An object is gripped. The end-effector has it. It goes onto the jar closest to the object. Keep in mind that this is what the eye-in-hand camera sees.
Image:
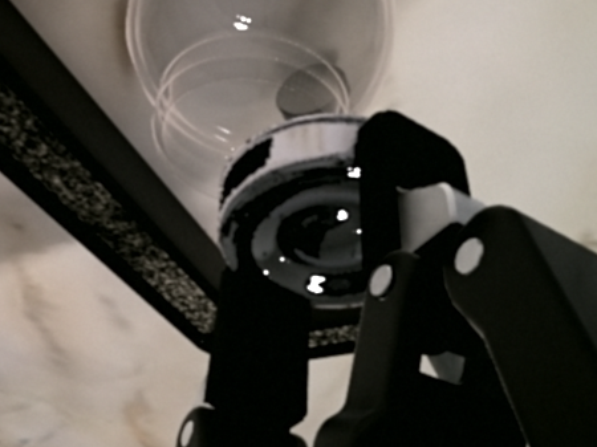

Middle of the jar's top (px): [250, 146]
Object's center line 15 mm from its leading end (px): [333, 248]
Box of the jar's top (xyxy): [152, 73, 346, 206]
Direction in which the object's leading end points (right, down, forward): [-0.01, -0.70, 0.72]
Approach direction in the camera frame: [0.01, -0.74, 0.68]
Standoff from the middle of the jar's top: 14.6 mm
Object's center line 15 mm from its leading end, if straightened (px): [332, 250]
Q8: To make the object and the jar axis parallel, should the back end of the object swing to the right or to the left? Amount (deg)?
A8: Left, 1°
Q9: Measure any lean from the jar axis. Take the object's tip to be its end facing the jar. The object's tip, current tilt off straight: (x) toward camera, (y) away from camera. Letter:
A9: y
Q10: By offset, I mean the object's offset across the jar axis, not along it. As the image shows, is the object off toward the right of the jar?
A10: Yes
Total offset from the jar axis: 20.4 mm
